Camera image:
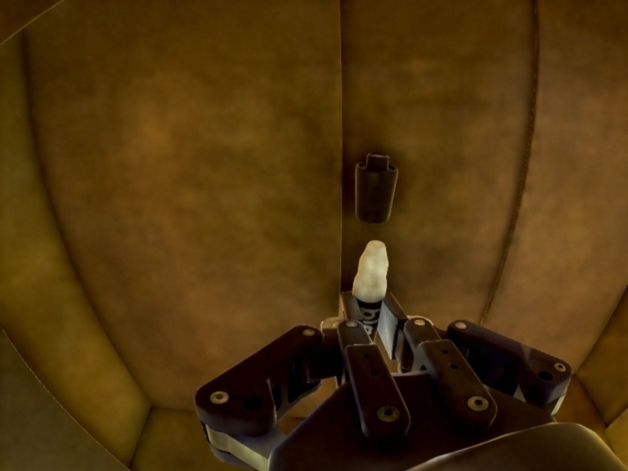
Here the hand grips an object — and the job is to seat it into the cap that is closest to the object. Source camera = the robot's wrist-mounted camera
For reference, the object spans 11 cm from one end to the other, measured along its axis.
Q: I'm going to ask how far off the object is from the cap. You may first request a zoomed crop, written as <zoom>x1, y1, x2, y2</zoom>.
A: <zoom>320, 180, 470, 330</zoom>
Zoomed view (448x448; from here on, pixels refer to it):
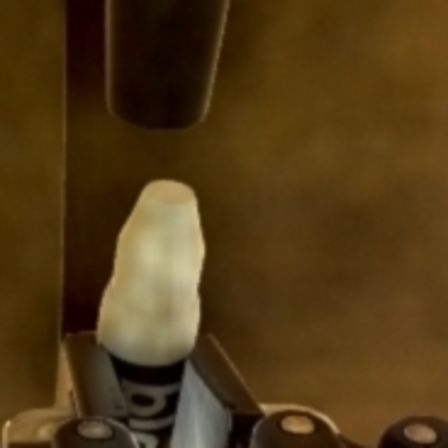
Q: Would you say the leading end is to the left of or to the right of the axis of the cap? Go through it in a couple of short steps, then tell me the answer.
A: Leading end at x=169, y=192, cap at x=156, y=107
Gap along the axis ≈ 15.0 mm
Pushed straight in, it lands at x=180, y=105
Its miss has a component of 23.8 px to the right
Scale that way ≈ 6.57 px/mm
Offset = 23.8 / 6.57 = 3.6 mm
So: Right
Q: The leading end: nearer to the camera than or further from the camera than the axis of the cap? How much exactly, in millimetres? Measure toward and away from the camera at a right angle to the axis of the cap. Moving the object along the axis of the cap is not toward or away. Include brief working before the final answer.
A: Leading end at x=169, y=192, cap at x=156, y=107
Gap along the axis ≈ 15.0 mm
Pushed straight in, it lands at x=180, y=105
Its miss has a component of 4.1 px further from the camera
Scale that way ≈ 2.58 px/mm
Offset = 4.1 / 2.58 = 1.6 mm
So: 1.6 mm further
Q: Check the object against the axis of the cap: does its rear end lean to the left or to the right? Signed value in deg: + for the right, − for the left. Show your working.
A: Leading end at x=169, y=192
30 mm back along its center line: x=145, y=341
If it were straight, that would be at x=148, y=340
The difference has a component of 3.3 px to the left
At about 5.64 px/mm, that's 3.3 / 5.64 = 0.6 mm
Its rear end leans asin(0.6 / 30) = 1° that way, so its leading end points to the right
So: -1
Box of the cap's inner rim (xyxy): [108, 88, 204, 127]
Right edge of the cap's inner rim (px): x=204, y=113
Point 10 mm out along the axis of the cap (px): x=150, y=166
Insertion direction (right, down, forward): [0.02, -0.89, -0.46]
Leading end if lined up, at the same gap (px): x=146, y=194
